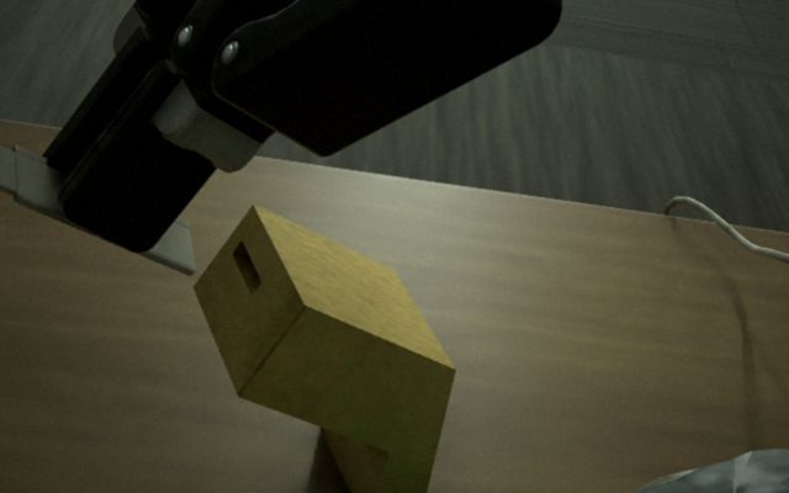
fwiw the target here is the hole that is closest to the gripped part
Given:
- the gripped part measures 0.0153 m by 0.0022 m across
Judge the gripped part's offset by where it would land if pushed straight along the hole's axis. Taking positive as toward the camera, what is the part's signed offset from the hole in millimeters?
+4 mm
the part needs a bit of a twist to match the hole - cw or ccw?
ccw
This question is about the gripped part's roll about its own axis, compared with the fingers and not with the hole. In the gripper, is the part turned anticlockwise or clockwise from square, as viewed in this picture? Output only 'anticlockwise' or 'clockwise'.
clockwise
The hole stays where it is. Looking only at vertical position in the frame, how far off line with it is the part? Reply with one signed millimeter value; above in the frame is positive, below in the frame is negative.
-1 mm
